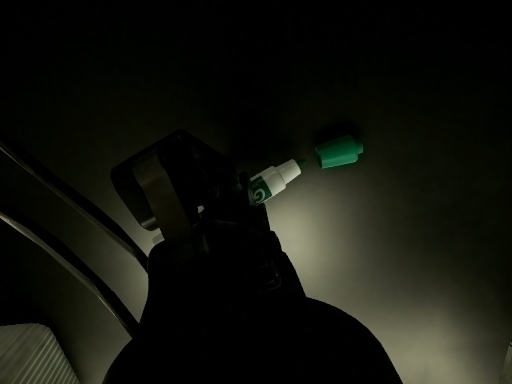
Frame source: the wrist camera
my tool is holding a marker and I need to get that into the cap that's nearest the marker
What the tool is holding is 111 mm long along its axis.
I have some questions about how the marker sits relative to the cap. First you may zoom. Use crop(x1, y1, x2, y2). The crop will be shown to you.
crop(240, 120, 340, 220)
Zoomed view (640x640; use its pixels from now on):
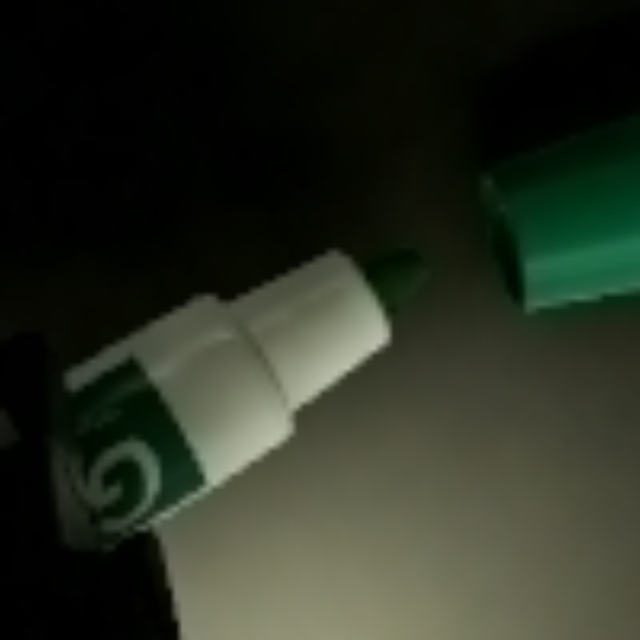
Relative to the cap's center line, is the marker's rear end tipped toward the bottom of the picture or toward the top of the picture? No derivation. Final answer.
Down
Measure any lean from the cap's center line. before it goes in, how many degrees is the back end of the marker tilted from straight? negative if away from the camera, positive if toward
+10°
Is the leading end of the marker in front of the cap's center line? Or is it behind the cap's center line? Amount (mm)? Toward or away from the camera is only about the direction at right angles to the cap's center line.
Can't tell exactly from this view: probably between 7.0 mm in front and 12.0 mm behind. A closer look or another angle would help.
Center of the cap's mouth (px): [502, 239]
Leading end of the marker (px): [418, 260]
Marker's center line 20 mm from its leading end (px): [256, 359]
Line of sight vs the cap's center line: 81°
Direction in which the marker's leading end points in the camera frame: [0.85, -0.52, 0.07]
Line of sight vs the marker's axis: 75°
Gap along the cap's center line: 9.2 mm
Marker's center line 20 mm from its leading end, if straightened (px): [233, 310]
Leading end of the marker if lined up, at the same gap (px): [417, 262]
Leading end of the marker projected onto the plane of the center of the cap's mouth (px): [505, 237]
